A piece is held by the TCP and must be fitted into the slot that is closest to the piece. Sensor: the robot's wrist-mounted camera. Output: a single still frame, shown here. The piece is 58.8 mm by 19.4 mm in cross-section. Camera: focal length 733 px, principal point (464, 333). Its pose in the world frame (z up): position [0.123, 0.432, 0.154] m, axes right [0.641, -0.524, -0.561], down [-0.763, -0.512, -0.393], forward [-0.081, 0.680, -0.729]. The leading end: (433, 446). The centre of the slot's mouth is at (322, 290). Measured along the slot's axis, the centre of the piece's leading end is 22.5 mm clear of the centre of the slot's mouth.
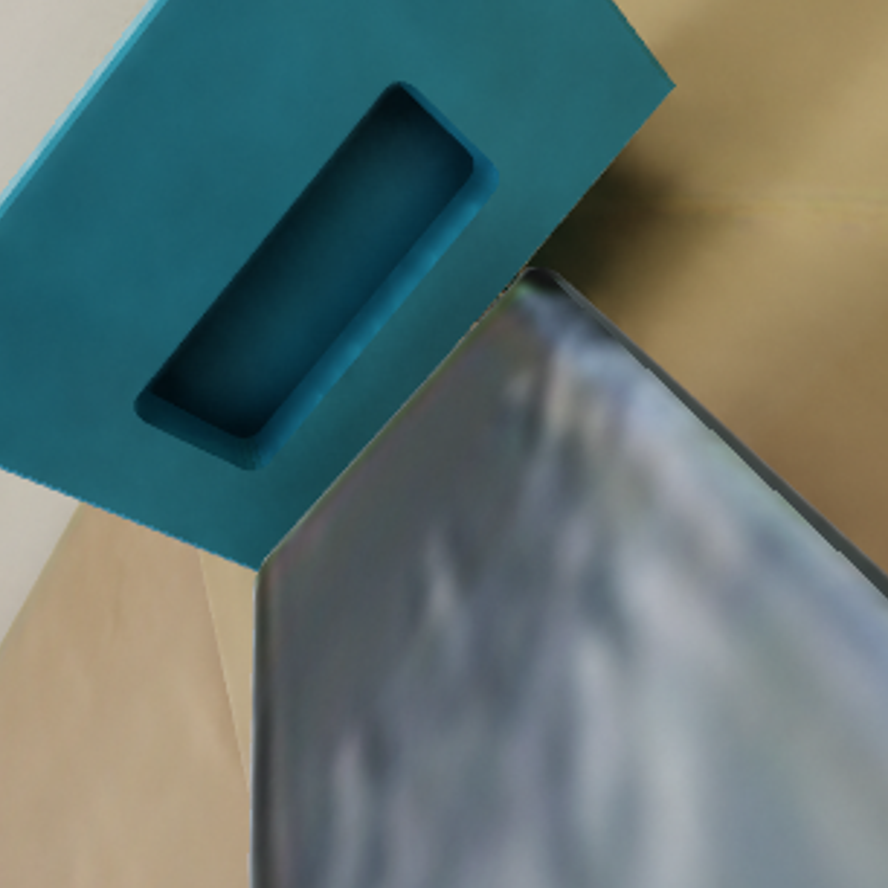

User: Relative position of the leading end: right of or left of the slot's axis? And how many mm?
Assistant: Right, 9.3 mm
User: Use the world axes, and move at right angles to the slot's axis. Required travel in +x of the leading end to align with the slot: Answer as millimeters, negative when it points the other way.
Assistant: 5.4
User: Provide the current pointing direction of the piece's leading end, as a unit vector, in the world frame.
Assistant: [0.08, 0.93, -0.35]
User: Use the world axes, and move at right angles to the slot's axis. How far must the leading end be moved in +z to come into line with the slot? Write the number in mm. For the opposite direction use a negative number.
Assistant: 17.6
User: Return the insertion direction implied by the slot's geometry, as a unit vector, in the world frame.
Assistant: [0.00, 0.97, -0.24]
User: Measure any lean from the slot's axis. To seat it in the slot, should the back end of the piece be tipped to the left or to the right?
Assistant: right
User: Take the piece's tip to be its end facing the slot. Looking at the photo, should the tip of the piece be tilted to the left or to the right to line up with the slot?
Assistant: To the left.
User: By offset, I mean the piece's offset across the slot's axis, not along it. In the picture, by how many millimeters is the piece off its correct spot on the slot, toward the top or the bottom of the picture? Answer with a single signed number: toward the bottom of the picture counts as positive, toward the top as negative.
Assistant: +16.4 mm
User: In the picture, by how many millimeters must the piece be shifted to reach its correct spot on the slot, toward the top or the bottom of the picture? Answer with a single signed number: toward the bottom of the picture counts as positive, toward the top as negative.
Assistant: -16.4 mm
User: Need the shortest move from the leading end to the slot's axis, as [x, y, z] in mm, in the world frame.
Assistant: [5.4, 4.3, 17.6]
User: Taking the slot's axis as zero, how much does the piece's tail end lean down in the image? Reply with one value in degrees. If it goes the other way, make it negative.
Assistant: -1.4
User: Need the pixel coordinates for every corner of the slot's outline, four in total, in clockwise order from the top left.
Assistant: (399, 71), (507, 177), (257, 477), (124, 412)
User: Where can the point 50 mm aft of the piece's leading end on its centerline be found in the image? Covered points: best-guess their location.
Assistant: (562, 783)
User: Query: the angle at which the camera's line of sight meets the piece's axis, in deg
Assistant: 34.7°
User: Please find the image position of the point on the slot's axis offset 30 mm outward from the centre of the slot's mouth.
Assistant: (377, 381)
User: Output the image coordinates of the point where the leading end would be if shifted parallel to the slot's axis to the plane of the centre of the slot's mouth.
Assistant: (387, 374)
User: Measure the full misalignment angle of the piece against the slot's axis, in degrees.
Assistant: 8.1°
